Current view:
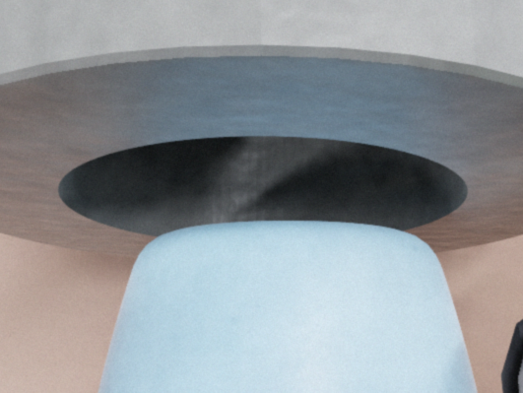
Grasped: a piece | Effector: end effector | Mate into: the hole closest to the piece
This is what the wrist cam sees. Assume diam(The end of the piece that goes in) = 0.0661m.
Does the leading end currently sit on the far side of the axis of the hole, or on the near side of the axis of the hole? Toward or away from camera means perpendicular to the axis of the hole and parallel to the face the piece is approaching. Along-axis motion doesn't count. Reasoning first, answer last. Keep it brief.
Leading end at (287, 236), hole at (264, 204)
Gap along the axis ≈ 2.7 mm
Pushed straight in, it lands at (287, 222)
Its miss has a component of 18.5 px to the far side
Scale that way ≈ 1.38 px/mm
Offset = 18.5 / 1.38 = 13.4 mm
Answer: far side

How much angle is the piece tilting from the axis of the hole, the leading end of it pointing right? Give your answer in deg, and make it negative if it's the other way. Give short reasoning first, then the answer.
Leading end at (287, 236)
20 mm back along its center line: (287, 348)
If it were straight, that would be at (287, 348)
The difference has a component of 0.4 px left
At about 5.63 px/mm, that's 0.4 / 5.63 = 0.1 mm
Its back end leans asin(0.1 / 20) = 0° that way
Answer: 0

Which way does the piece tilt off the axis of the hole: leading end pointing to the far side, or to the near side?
near side
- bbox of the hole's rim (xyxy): [59, 136, 467, 244]
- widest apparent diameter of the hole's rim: 408 px
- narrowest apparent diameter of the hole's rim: 109 px
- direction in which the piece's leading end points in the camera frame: [0.00, -0.97, 0.24]
